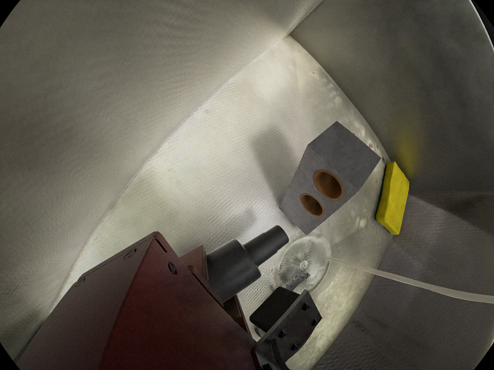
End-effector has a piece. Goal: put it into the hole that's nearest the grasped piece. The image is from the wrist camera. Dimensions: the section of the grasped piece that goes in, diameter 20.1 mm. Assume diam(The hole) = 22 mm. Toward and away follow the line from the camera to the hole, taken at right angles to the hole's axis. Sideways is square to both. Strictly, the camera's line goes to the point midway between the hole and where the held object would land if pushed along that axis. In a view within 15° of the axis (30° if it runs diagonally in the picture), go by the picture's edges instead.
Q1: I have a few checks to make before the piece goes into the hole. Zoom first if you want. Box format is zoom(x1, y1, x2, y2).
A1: zoom(190, 160, 350, 320)
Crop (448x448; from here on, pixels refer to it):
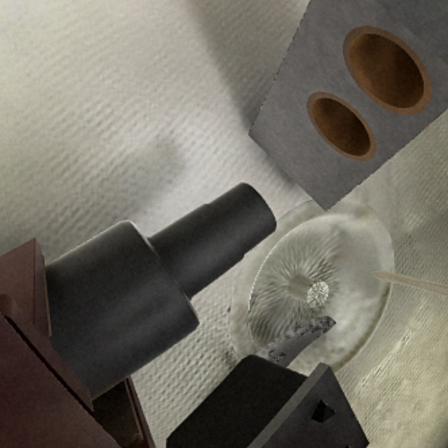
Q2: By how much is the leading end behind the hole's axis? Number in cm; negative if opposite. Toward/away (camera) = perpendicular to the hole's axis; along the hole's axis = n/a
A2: 0.85
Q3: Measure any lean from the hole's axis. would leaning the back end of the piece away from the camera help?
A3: no
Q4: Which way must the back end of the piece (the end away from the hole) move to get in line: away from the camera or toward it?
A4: Toward it
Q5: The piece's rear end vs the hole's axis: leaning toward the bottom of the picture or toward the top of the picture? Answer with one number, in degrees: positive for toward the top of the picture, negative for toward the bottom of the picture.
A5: 8
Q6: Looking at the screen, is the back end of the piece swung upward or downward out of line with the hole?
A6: upward
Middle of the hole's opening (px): [340, 127]
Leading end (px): [259, 205]
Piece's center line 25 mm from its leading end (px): [188, 255]
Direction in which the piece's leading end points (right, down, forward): [0.83, -0.51, 0.23]
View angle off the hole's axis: 61°
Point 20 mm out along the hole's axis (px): [296, 172]
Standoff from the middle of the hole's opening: 3.17 cm
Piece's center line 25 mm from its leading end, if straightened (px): [196, 264]
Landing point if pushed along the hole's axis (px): [329, 135]
